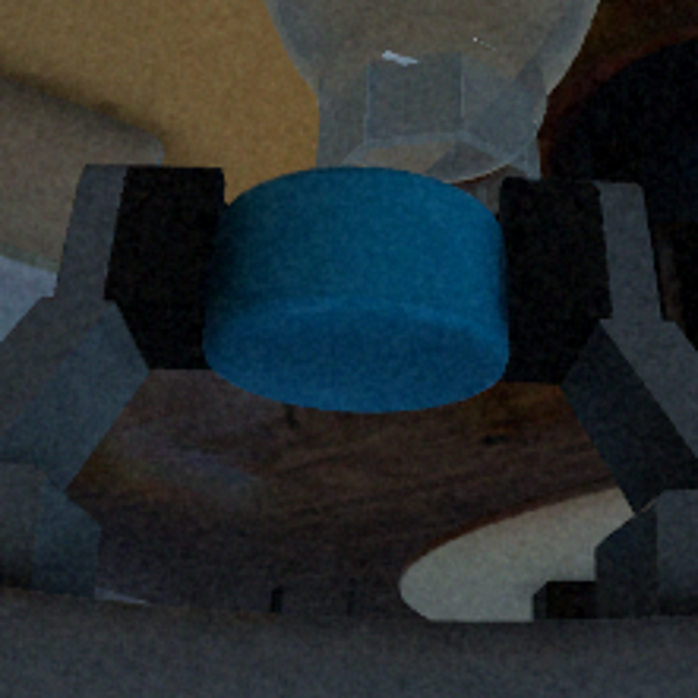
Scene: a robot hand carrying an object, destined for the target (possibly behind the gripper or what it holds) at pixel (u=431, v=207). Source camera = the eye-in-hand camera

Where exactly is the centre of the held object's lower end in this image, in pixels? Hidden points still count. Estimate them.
[360, 238]
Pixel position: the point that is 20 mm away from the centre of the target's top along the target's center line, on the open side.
[430, 375]
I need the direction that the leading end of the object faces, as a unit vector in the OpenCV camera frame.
[0.05, -0.89, 0.46]
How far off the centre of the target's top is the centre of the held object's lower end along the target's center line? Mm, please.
3.2 mm
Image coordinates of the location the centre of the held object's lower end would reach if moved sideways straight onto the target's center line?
[431, 231]
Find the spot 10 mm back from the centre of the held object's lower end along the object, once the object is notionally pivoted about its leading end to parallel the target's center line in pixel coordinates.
[355, 319]
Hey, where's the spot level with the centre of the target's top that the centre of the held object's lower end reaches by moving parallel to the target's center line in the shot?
[361, 214]
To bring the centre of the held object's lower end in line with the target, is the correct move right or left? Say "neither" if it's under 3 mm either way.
right
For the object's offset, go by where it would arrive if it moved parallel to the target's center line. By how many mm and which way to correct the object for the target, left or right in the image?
7.5 mm right
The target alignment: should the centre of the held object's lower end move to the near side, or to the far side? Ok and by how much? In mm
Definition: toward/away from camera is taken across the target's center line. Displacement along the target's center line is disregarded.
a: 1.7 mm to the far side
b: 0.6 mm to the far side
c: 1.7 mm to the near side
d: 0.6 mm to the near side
c
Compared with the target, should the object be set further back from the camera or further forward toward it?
Further forward
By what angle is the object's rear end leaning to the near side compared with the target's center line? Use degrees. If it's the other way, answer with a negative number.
-7
